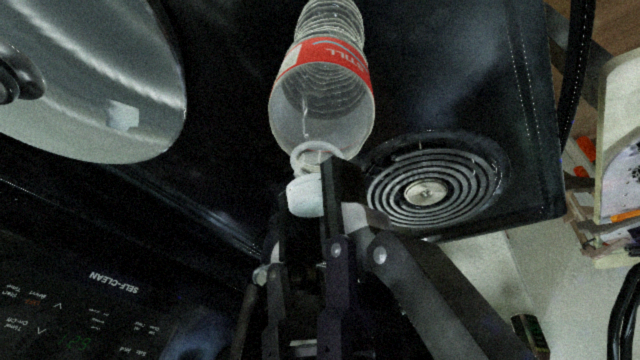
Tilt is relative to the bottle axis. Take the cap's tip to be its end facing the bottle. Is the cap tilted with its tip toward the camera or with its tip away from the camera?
It's tilted 13° with its tip toward the camera.

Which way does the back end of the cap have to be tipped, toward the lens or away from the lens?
Toward the lens

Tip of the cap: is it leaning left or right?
Left.

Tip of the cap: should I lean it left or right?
Right.
